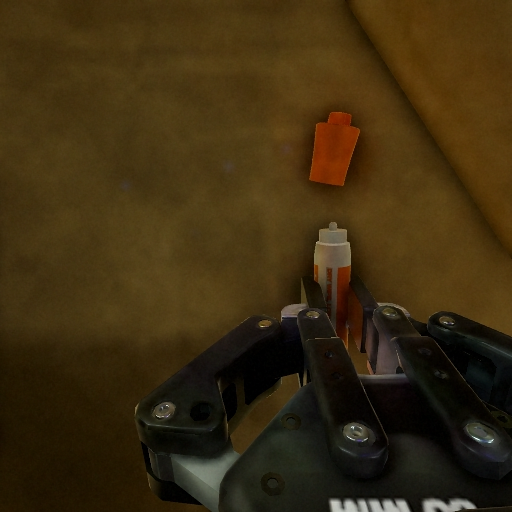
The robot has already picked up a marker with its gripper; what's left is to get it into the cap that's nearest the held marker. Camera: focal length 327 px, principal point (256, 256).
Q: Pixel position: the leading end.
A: (333, 221)
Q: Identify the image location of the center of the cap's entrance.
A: (326, 182)
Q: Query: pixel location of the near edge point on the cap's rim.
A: (325, 183)
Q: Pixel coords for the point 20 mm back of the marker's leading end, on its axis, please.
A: (332, 263)
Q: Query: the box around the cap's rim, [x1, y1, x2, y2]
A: [311, 179, 341, 185]
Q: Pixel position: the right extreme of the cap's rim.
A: (341, 185)
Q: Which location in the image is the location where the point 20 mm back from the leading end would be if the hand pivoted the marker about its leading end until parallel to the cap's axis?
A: (323, 261)
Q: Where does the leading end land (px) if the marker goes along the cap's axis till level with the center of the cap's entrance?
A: (341, 184)
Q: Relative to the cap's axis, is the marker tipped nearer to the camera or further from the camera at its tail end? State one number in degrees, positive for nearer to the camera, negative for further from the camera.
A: 3
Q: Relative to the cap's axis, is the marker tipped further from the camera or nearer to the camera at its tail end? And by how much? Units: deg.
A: 3° nearer
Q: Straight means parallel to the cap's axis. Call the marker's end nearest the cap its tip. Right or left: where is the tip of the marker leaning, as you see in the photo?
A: left
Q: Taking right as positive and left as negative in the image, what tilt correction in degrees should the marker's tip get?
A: 11°
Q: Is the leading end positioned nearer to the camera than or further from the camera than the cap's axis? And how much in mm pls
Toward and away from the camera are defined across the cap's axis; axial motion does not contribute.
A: Hard to tell from this view: somewhere between 13 mm nearer and 15 mm further. A closer look or another angle would help.
